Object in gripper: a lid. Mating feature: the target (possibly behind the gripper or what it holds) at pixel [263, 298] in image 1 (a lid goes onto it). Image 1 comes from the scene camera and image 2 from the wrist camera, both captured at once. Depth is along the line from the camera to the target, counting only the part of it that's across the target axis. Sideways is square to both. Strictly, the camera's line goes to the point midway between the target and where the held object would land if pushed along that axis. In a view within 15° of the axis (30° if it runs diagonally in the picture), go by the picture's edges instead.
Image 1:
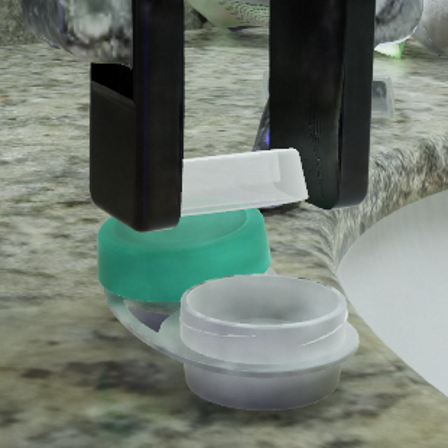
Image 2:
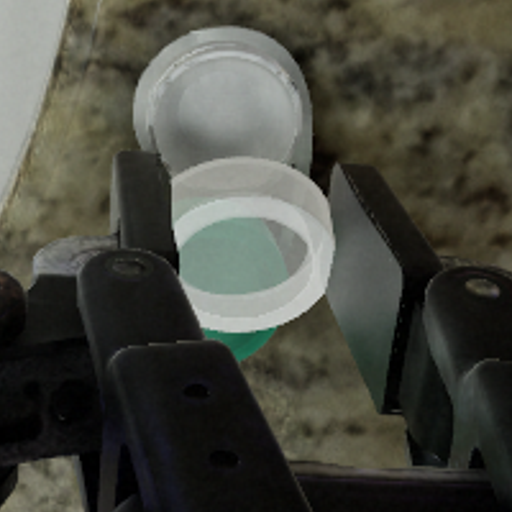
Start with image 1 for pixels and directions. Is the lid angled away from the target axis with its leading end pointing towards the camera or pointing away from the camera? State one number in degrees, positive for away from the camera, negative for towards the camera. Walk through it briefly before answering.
Leading end at (215, 209)
10 mm back along its center line: (208, 150)
If it were straight, that would be at (215, 151)
The difference has a component of 3.0 px away from the camera
At about 1.32 px/mm, that's 3.0 / 1.32 = 2.3 mm
Its tail end leans asin(2.3 / 10) = 13° that way, so its leading end points towards the camera
=> -13
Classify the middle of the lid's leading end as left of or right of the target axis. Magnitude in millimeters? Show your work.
Leading end at (215, 209), target at (263, 298)
Gap along the axis ≈ 11.7 mm
Pushed straight on, it lands at (214, 275)
Its miss has a component of 49.1 px left
Scale that way ≈ 6.0 px/mm
Offset = 49.1 / 6.0 = 8.2 mm
=> Left, 8.2 mm
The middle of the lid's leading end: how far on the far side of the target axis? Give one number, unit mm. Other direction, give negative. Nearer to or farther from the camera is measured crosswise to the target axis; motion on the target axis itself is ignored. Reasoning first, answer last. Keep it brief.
Image 1: leading end at (215, 209), target at (263, 298)
Image 2: leading end at (235, 230), target at (225, 124)
Let g be the gap along the axis, d the offset away from image 1's camera, and s the offset to the right in image 1
s ≈ -8.2 mm
In image 1 it looks 14.8 mm out along the axis: 0.95 g + 0.32 d + 0.01 s = 14.8
In image 2 it looks -4.9 mm across the axis (right is positive): -0.81 d - 0.58 s = -4.9
Solving: g = 11.6 mm, d = 11.9 mm
=> +11.9
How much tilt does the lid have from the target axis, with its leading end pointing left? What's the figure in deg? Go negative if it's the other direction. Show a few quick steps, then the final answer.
Leading end at (215, 209)
10 mm back along its center line: (208, 150)
If it were straight, that would be at (215, 151)
The difference has a component of 7.1 px left
At about 5.92 px/mm, that's 7.1 / 5.92 = 1.2 mm
Its tail end leans asin(1.2 / 10) = 7° that way, so its leading end points right
=> -7
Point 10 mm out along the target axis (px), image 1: (264, 239)
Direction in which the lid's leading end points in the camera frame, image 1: [0.11, 0.99, -0.06]
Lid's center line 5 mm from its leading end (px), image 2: (239, 252)
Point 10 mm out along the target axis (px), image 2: (234, 147)
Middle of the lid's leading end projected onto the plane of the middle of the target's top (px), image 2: (225, 199)
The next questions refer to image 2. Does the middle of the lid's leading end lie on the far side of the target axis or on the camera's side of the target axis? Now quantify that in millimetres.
Far side, 13.7 mm
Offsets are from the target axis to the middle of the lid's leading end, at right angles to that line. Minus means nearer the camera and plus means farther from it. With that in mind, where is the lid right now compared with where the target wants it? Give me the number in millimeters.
+13.7 mm
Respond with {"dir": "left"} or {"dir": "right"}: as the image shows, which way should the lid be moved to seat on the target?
{"dir": "right"}
